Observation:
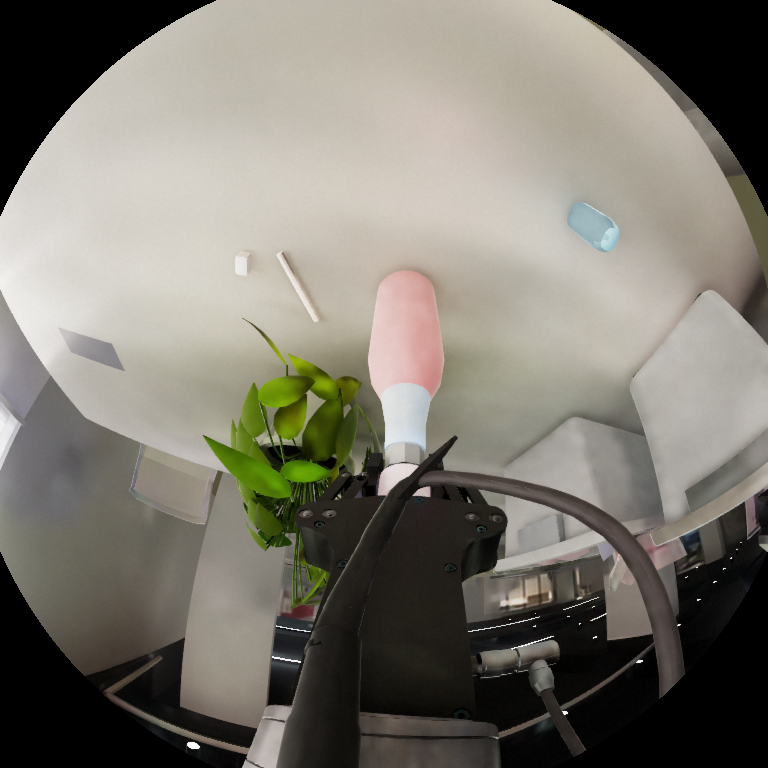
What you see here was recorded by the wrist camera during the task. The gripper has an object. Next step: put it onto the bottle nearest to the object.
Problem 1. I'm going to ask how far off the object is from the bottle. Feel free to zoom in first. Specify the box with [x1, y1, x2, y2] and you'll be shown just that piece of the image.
[340, 430, 440, 530]
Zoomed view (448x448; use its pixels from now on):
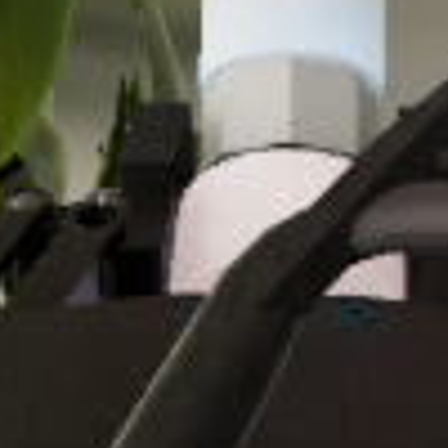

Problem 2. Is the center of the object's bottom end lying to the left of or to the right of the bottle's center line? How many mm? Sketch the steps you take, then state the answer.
Leading end at (290, 221), bottle at (289, 179)
Gap along the axis ≈ 7.0 mm
Pushed straight on, it lands at (291, 174)
Its miss has a component of 2.1 px right
Scale that way ≈ 7.36 px/mm
Offset = 2.1 / 7.36 = 0.3 mm
So: 0.3 mm right

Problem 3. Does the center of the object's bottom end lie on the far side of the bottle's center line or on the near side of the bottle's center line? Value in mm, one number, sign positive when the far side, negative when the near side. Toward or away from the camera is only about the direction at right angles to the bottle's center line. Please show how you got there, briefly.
Leading end at (290, 221), bottle at (289, 179)
Gap along the axis ≈ 7.0 mm
Pushed straight on, it lands at (291, 174)
Its miss has a component of 5.8 px to the near side
Scale that way ≈ 2.93 px/mm
Offset = 5.8 / 2.93 = 2.0 mm
So: -2.0

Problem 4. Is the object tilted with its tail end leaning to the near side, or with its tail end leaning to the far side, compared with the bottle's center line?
Near side

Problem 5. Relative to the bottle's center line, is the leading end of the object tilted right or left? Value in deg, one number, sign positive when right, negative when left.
1
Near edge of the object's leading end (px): (293, 150)
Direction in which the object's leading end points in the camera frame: [0.08, -0.56, 0.82]
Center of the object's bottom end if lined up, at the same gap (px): (288, 227)
